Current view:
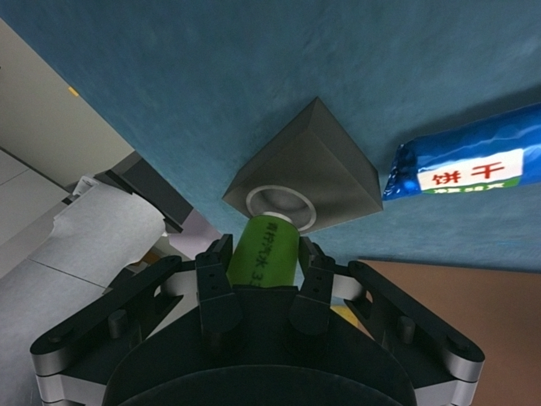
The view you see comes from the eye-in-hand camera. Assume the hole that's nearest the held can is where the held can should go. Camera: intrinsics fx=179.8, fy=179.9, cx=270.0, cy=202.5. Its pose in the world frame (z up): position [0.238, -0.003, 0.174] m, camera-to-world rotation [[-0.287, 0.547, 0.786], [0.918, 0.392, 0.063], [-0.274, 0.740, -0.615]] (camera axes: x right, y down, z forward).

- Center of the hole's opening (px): (279, 211)
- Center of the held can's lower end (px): (274, 228)
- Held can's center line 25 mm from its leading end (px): (267, 249)
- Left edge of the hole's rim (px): (250, 202)
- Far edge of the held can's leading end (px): (270, 240)
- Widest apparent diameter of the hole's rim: 63 px
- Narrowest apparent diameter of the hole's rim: 38 px
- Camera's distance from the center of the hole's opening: 16.9 cm
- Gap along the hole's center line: 6.5 mm
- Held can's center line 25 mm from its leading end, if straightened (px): (267, 250)
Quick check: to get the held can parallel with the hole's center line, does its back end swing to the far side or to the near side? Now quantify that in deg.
5° to the far side
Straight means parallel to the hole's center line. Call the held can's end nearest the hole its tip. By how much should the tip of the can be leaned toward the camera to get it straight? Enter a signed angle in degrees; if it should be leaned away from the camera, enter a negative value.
5°
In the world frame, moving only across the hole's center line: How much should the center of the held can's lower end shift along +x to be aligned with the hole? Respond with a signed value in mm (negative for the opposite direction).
-20.7
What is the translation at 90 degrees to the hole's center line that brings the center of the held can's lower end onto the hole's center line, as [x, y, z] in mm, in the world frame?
[-20.7, -3.1, 0.0]
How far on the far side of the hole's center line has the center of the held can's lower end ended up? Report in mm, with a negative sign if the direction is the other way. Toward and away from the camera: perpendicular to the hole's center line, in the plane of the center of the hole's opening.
+21.0
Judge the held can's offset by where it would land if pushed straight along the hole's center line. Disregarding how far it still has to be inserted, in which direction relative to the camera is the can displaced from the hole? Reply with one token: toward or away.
away
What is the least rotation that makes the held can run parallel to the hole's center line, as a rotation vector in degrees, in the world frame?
[0, 5, 0]
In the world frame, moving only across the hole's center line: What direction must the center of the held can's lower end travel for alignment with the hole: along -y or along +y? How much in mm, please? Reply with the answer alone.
3.1 mm -y
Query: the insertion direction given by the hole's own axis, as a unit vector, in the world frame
[0.00, 0.00, -1.00]
